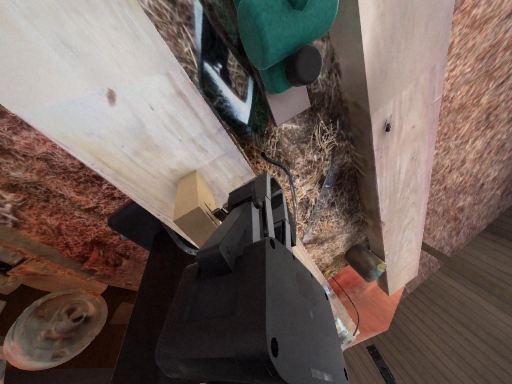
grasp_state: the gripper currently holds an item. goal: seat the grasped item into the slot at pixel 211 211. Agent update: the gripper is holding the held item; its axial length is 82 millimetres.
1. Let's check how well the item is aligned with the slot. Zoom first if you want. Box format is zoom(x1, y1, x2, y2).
zoom(180, 140, 310, 270)
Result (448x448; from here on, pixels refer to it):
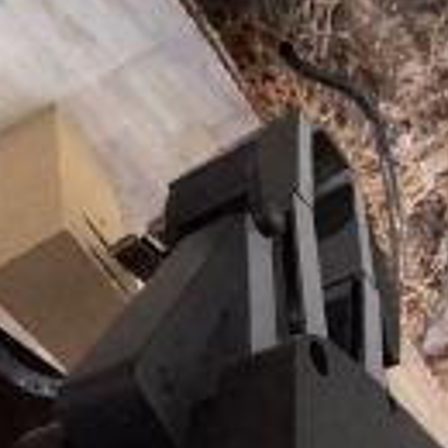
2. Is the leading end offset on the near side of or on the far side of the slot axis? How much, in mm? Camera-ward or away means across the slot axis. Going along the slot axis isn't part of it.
Can't tell exactly from this view: probably between 5.0 mm to the near side and 18.0 mm to the far side. I'd look again from closer, or from another side.
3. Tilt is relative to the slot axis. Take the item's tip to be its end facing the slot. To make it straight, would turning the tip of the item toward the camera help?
Yes
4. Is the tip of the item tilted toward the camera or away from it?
away
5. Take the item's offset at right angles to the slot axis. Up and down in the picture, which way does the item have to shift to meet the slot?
Up
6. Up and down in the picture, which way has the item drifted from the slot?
Down
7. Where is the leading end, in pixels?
[134, 272]
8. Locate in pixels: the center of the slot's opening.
[108, 248]
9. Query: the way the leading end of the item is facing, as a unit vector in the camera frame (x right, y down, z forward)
[-0.82, 0.49, 0.29]
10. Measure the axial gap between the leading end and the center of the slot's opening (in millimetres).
3.5 mm
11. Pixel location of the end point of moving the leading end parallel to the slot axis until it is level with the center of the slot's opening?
[125, 277]
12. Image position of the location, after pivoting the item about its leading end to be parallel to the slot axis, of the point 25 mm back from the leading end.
[198, 234]
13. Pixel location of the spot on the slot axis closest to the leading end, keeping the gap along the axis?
[117, 242]
